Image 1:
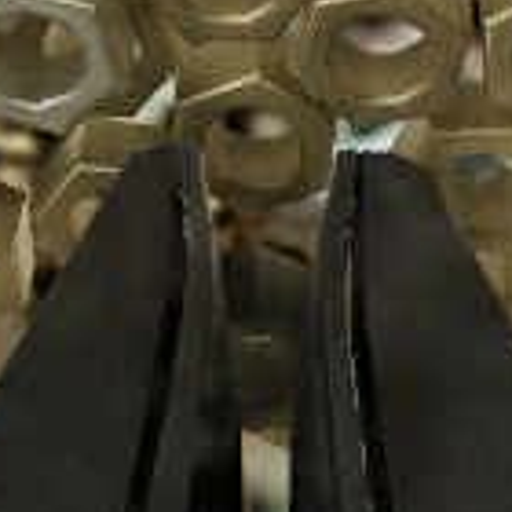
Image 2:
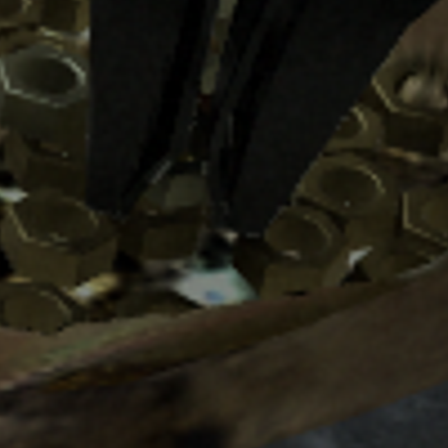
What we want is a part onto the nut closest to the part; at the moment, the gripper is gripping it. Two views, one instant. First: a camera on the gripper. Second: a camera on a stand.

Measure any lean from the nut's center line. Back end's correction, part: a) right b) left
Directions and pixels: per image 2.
b

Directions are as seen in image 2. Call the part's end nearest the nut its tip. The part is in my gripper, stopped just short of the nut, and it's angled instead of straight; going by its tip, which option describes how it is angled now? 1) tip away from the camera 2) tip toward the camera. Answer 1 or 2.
1

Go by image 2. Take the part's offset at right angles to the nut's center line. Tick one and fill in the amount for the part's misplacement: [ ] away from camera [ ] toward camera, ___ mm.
Toward camera, 4 mm

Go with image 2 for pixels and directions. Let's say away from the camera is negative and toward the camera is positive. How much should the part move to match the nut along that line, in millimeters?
-4 mm

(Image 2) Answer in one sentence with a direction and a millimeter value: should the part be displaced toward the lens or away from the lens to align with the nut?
It should be displaced 4 mm away from the lens.

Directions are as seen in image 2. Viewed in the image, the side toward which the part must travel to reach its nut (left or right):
Left

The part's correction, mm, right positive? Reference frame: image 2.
-1 mm

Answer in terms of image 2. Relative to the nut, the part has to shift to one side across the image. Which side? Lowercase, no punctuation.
left
